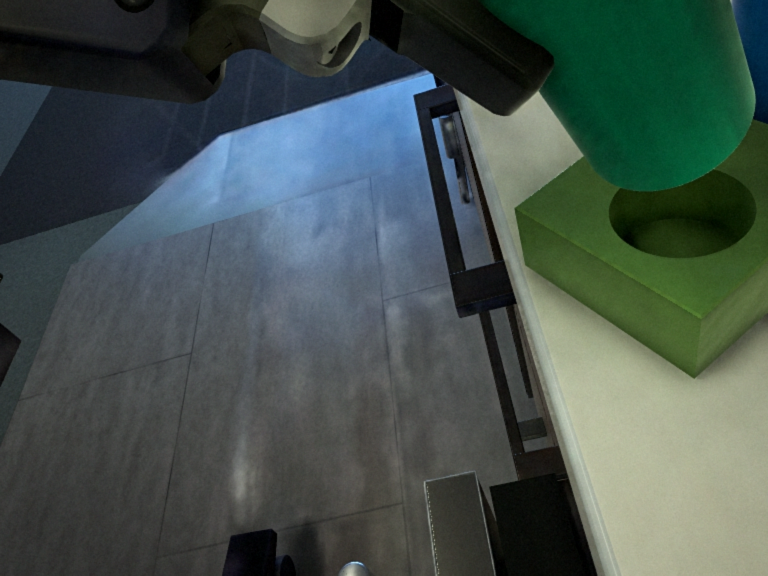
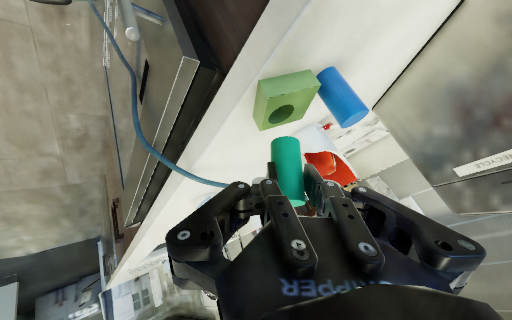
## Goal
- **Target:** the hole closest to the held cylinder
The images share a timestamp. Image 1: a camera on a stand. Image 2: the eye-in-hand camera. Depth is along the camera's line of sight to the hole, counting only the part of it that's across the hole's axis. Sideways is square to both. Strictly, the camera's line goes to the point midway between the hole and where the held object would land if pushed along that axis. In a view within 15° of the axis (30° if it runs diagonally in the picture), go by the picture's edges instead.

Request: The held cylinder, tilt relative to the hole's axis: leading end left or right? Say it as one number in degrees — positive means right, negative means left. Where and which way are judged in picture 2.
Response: 20
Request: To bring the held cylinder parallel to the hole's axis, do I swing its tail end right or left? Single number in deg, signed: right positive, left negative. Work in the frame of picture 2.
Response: 20
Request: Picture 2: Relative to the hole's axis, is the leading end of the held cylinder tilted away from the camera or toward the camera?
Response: Away
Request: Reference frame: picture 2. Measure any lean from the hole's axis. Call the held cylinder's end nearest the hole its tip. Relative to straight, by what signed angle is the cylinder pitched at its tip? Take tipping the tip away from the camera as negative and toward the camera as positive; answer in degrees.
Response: -13°
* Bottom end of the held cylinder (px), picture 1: (664, 121)
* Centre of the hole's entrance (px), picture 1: (679, 209)
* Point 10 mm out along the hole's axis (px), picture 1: (681, 175)
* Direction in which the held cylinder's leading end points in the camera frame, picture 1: [0.59, 0.36, 0.72]
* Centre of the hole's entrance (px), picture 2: (281, 114)
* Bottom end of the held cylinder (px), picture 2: (284, 143)
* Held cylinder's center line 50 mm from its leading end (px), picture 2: (287, 191)
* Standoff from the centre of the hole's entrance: 32 mm
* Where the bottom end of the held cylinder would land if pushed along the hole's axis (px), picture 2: (271, 119)
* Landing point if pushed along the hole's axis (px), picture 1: (659, 241)
